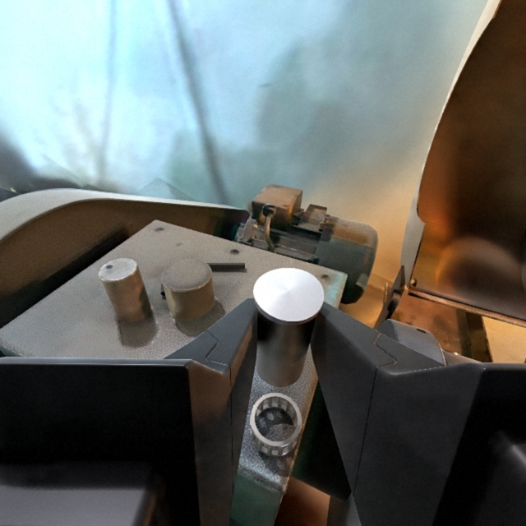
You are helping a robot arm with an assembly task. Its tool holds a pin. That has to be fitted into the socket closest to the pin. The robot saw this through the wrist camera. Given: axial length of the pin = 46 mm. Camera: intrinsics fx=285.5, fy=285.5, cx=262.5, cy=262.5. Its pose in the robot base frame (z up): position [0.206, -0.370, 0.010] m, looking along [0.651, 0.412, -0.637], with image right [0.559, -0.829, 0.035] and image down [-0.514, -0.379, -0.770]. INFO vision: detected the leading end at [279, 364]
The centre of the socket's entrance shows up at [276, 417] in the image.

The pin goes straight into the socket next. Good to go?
No. Tilt the pin's top 3 degrees away from the camera, pivoting on its leading end. Shift the pin 0.0019 m right and 0.0069 m towards the camera. Then push it straight in.
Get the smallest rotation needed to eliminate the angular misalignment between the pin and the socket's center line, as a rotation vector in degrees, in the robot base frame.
[-1, 3, 0]
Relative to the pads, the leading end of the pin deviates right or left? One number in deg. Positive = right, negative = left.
0
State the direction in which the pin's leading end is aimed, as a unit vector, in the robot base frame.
[0.06, 0.02, -1.00]
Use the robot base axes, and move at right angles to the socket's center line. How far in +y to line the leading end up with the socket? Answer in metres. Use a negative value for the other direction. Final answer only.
-0.0045
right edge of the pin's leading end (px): [303, 368]
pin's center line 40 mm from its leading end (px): [287, 302]
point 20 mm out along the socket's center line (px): [279, 397]
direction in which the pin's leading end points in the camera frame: [-0.02, 0.73, 0.68]
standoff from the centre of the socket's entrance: 0.0349 m
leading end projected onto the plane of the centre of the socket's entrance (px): [274, 402]
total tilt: 3 degrees
